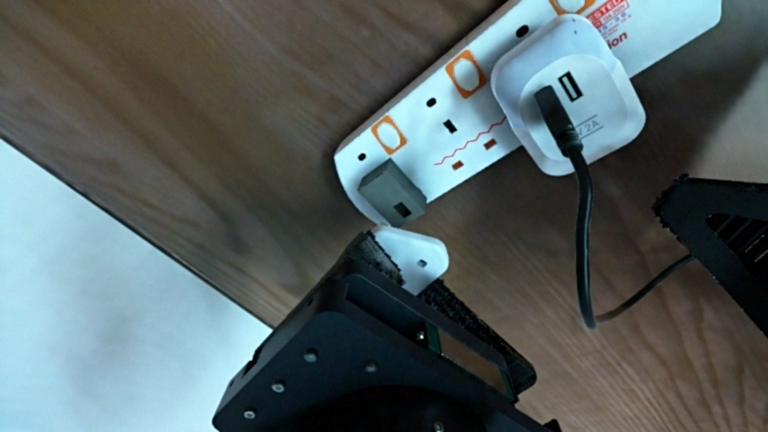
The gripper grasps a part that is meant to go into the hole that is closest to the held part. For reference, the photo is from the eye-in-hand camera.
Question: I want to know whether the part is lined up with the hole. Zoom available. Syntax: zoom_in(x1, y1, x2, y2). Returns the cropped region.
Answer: zoom_in(330, 190, 430, 290)
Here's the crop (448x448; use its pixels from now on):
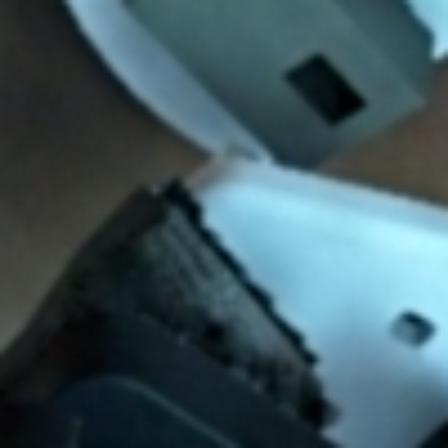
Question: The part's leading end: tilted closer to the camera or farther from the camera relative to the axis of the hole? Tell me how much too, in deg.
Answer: Farther, 1°
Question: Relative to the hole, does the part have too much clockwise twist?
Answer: No.
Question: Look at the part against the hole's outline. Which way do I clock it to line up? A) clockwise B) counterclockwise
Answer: A
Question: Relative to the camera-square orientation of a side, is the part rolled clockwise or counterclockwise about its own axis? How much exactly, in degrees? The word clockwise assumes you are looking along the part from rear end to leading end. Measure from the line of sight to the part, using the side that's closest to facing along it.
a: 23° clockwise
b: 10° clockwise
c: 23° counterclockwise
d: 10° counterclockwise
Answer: a
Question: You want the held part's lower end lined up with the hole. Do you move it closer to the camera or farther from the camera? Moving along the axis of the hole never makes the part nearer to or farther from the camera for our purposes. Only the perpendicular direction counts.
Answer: Closer
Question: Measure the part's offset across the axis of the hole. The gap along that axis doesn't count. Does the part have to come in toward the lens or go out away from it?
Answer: in
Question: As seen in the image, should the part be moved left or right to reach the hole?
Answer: Right
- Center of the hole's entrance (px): [325, 90]
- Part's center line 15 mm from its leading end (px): [230, 228]
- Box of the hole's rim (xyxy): [281, 51, 370, 128]
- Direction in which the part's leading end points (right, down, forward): [0.15, -0.57, 0.81]
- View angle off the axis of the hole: 36°
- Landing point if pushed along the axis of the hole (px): [260, 104]
